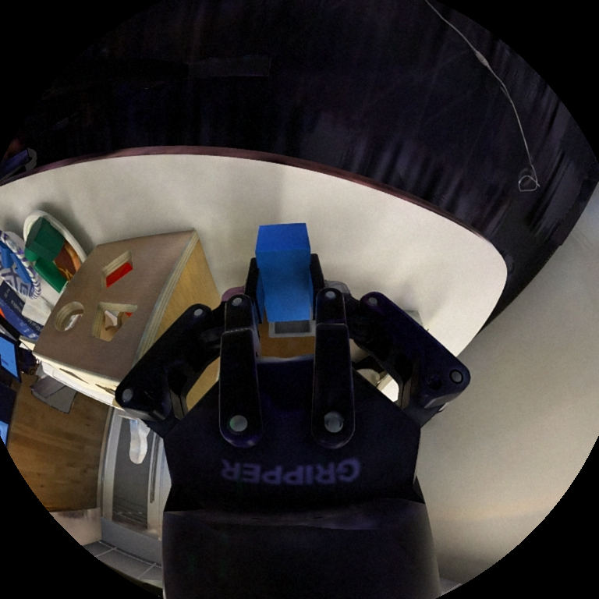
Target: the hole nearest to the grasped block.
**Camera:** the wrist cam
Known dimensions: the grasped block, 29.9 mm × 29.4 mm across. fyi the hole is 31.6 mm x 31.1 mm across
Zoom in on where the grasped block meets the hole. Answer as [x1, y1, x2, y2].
[210, 220, 370, 380]
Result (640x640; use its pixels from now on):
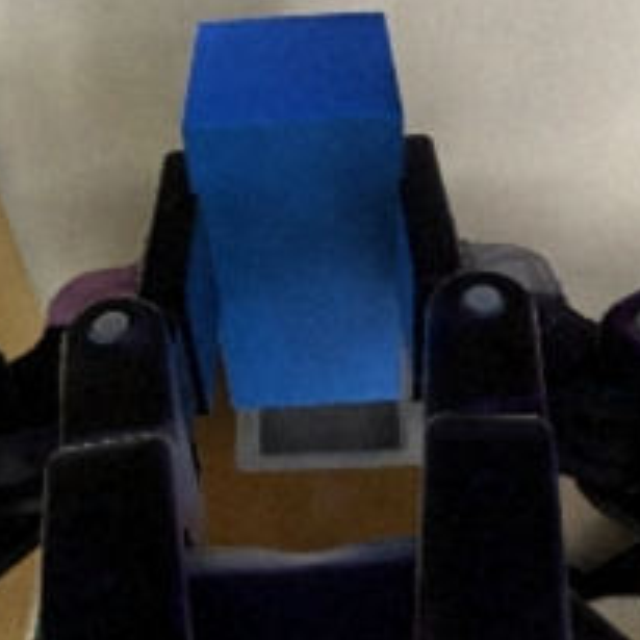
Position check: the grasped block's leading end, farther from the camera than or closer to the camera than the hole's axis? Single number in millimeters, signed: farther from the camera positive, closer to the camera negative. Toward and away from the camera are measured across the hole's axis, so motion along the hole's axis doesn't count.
-0.4
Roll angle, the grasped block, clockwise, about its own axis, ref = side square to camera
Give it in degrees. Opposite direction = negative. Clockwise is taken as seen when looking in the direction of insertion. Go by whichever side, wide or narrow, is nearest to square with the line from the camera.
+2
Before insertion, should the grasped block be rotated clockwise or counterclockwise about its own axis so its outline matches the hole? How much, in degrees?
Clockwise, 1°
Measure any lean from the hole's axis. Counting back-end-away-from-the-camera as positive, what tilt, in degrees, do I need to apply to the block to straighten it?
-16 degrees
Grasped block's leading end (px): [313, 343]
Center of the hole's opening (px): [327, 380]
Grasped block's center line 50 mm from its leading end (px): [295, 118]
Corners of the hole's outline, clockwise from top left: [252, 315], [398, 309], [408, 449], [251, 455]
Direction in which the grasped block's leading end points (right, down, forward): [0.02, 0.69, 0.73]
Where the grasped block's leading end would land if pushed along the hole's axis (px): [316, 382]
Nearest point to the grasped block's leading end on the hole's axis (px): [325, 340]
